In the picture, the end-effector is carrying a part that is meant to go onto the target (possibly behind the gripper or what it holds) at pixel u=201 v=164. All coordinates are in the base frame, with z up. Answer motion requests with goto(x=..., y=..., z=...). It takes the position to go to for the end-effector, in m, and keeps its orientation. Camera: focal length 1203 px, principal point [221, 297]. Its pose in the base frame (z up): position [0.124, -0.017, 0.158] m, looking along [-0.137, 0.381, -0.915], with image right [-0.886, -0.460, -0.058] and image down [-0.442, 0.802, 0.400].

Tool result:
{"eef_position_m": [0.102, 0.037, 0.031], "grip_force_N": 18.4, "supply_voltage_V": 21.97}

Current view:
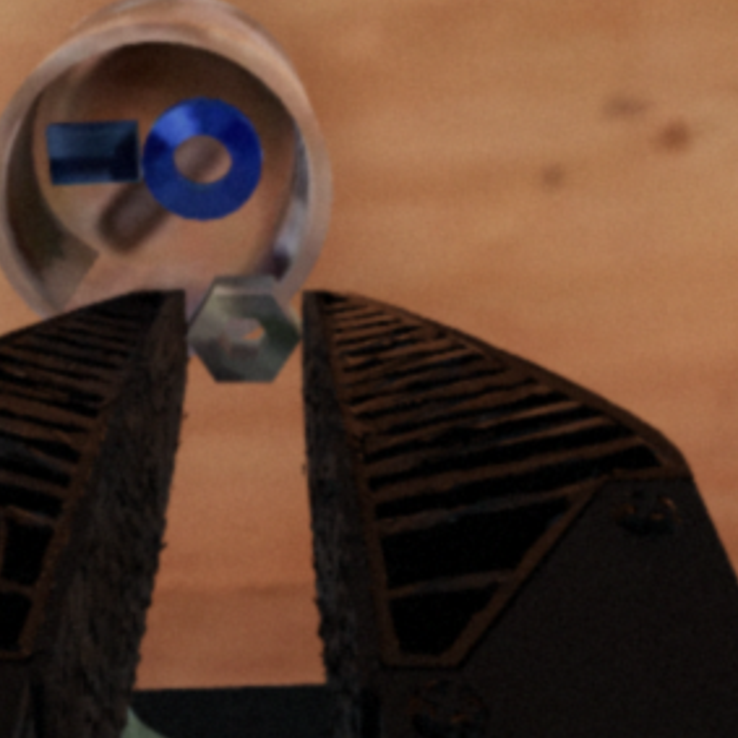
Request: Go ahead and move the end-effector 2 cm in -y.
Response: goto(x=0.102, y=0.017, z=0.031)
